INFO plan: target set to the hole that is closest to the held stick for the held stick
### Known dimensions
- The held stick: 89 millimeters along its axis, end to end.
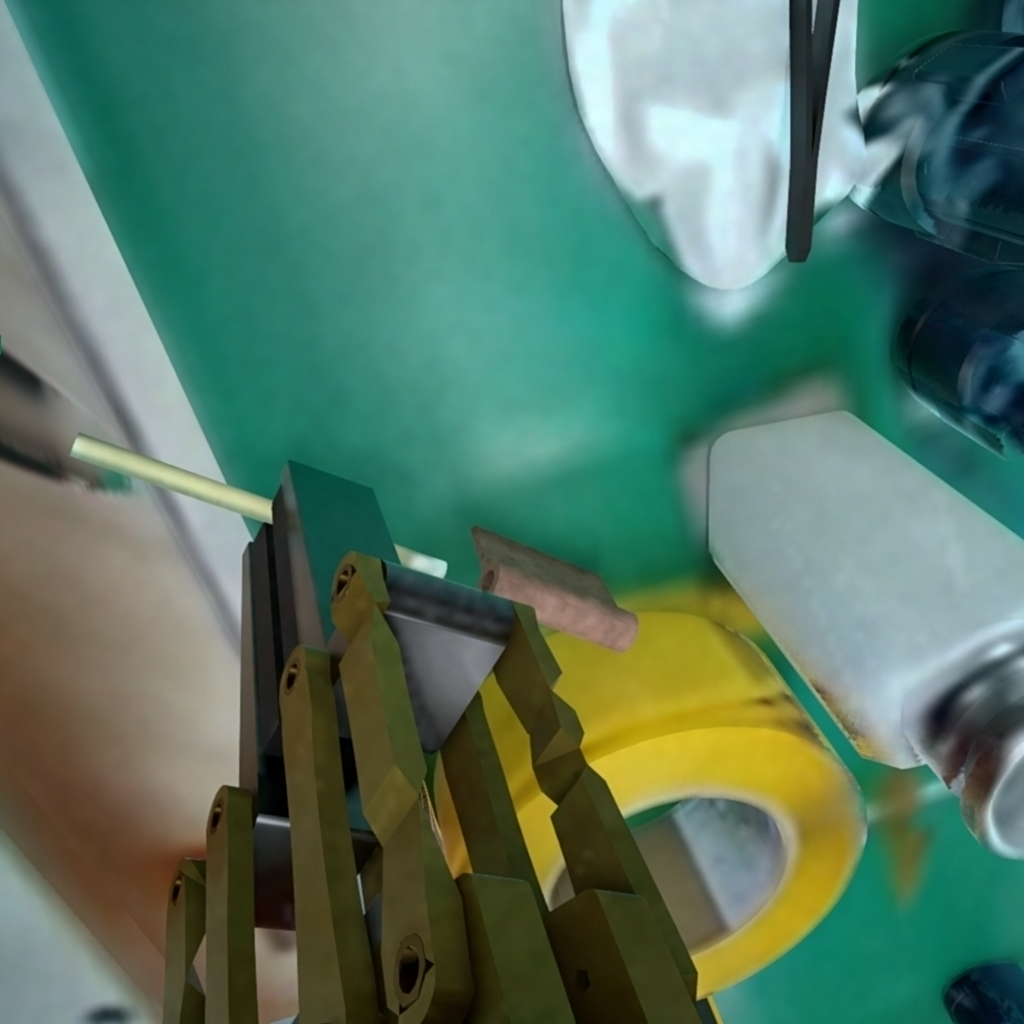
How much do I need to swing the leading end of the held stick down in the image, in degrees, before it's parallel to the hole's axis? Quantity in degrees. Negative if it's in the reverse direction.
1.0
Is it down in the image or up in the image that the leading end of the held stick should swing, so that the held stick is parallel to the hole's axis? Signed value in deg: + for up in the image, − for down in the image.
-1.0
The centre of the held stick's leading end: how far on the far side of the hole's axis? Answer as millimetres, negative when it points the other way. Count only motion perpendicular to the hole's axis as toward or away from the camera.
-2.7
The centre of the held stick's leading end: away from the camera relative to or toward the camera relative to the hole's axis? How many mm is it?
toward, 2.7 mm
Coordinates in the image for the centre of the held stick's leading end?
[442, 571]
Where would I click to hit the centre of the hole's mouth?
[488, 580]
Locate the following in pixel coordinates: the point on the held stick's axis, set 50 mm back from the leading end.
[250, 505]
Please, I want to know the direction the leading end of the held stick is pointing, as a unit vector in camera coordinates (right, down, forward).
[0.85, 0.33, 0.41]
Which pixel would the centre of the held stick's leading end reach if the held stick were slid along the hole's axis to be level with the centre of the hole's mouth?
[489, 589]
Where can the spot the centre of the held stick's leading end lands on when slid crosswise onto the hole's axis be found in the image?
[441, 563]
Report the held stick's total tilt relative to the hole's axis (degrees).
1.0 degrees
